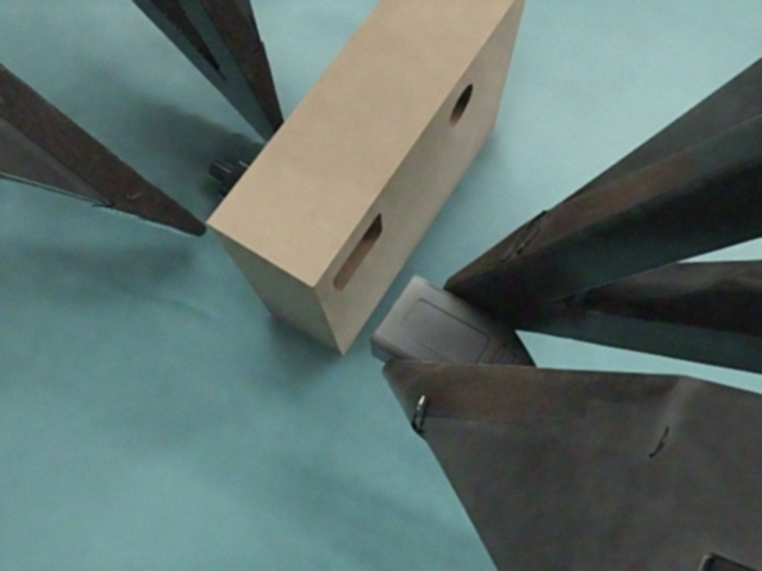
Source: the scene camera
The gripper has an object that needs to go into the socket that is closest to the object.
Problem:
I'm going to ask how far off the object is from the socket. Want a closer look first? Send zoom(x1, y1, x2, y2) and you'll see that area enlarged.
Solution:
zoom(240, 190, 520, 470)
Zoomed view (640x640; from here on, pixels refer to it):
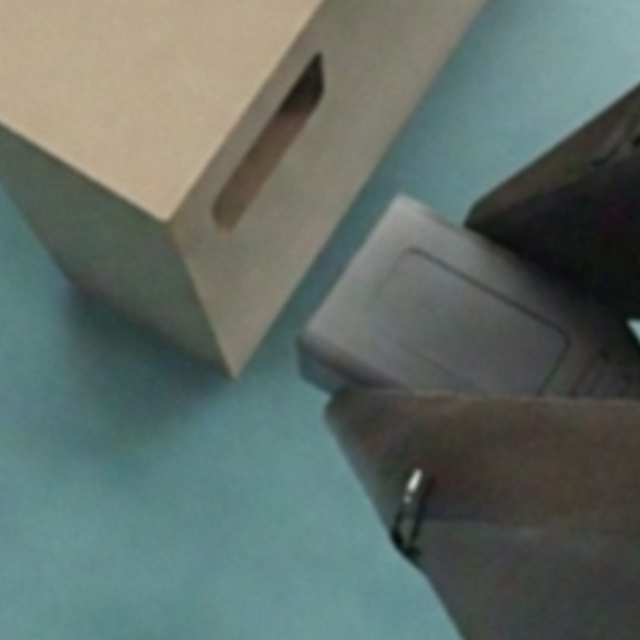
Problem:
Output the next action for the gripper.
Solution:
Swing the object's rear end 4° to the far side, pivoting on its leading end. Twist it 7° counterclockwise, as seen from its rear end. Move the object 7.3 mm toward the top of the picture and 9.4 mm to the far side. Then slide it straight in.
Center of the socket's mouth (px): (270, 147)
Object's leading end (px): (344, 282)
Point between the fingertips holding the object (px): (449, 333)
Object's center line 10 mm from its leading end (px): (441, 337)
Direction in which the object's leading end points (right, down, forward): [-0.84, -0.47, 0.27]
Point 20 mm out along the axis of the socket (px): (446, 250)
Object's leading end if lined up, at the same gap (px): (398, 222)
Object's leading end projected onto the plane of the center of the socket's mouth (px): (208, 201)
